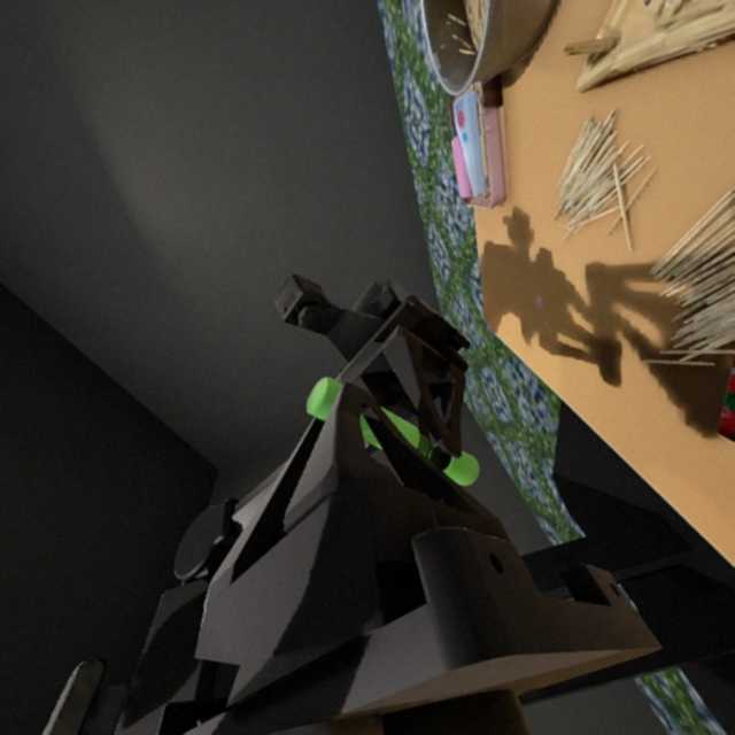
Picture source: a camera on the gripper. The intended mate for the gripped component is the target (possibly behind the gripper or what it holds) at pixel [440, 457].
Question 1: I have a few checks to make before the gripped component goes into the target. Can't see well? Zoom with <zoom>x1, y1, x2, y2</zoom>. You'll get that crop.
<zoom>350, 390, 490, 530</zoom>
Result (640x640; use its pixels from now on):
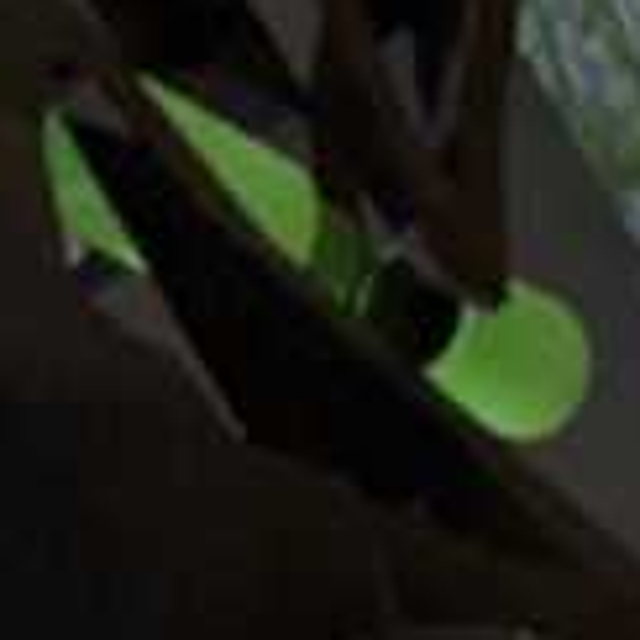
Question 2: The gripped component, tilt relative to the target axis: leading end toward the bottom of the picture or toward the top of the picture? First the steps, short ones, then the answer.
Leading end at [318, 268]
30 mm back along its center line: [134, 169]
If it were straight, that would be at [135, 180]
The difference has a component of 9.4 px toward the top of the picture
At about 9.07 px/mm, that's 9.4 / 9.07 = 1.0 mm
Its tail end leans asin(1.0 / 30) = 2° that way, so its leading end points toward the bottom of the picture
Answer: down
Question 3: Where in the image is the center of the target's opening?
[412, 310]
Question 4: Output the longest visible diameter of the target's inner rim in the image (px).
129
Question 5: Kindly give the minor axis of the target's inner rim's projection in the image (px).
97
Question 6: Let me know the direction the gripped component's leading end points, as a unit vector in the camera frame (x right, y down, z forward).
[0.77, 0.49, 0.42]
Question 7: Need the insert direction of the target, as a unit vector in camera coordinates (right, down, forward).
[0.77, 0.45, 0.46]
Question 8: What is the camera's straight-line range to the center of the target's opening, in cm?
18.4 cm
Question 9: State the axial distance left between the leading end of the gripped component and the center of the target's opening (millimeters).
17.1
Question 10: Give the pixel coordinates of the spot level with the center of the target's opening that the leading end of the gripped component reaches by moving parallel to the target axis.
[409, 312]
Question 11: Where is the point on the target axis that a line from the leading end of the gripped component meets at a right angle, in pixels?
[321, 266]
